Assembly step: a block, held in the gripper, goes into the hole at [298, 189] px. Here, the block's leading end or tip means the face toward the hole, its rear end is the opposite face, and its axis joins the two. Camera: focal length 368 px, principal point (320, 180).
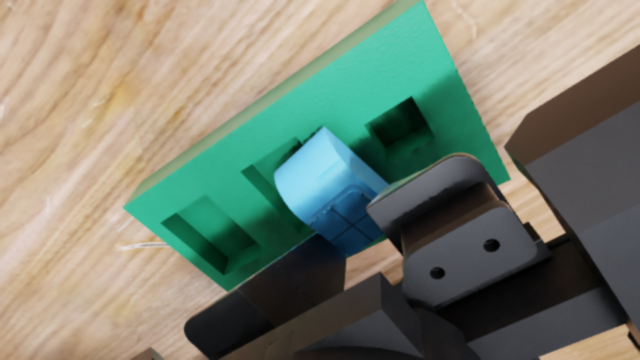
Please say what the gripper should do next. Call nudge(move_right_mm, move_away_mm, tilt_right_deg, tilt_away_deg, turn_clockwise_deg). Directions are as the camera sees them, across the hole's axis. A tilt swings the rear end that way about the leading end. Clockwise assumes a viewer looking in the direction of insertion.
nudge(-18.1, 12.9, -1, 0, 11)

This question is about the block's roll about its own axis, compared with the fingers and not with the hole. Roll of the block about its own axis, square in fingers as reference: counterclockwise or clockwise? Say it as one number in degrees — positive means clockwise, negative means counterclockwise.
-6

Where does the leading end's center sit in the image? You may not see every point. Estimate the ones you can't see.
(336, 181)

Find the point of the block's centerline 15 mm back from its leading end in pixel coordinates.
(338, 201)

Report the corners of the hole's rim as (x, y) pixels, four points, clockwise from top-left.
(240, 171), (295, 136), (353, 207), (301, 234)

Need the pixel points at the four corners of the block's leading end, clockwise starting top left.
(274, 172), (324, 125), (396, 191), (347, 228)

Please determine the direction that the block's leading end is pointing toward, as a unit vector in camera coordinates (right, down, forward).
[-0.01, -0.55, 0.83]

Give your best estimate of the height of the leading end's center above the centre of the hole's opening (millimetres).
11.3

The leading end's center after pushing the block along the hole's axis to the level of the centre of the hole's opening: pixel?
(335, 168)
